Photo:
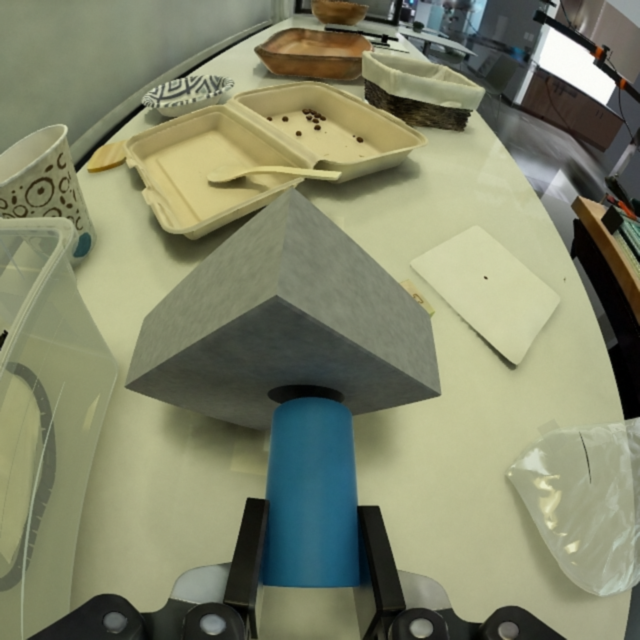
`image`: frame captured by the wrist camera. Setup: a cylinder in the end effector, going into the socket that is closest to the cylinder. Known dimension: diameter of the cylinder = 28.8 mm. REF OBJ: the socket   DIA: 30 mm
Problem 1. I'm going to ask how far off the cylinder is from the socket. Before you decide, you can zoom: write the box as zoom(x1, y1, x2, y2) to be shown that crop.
zoom(190, 290, 540, 640)
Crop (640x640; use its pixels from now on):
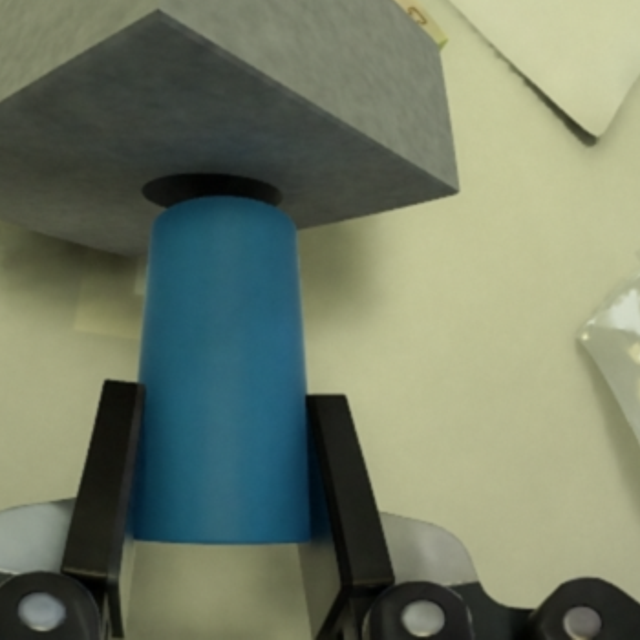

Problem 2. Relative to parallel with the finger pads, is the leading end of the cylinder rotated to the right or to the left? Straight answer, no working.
Left

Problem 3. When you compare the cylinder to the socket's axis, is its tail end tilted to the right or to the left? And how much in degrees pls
Right, 1.0°

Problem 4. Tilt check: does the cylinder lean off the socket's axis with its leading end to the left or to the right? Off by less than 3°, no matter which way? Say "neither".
neither

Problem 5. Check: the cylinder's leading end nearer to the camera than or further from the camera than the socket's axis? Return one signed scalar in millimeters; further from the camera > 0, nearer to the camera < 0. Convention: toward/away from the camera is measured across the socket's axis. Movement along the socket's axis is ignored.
-5.9

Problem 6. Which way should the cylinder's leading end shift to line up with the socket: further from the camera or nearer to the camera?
Further

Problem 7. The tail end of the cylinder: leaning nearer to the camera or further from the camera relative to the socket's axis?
Nearer
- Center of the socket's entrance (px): (212, 196)
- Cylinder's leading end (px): (223, 234)
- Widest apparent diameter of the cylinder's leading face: 146 px
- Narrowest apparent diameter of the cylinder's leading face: 73 px
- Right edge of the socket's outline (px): (283, 199)
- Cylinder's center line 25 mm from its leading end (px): (222, 354)
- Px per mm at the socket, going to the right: 4.7
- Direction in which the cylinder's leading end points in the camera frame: [0.00, -0.67, 0.74]
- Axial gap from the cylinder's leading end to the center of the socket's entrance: 9.6 mm
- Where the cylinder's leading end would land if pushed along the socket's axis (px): (225, 188)
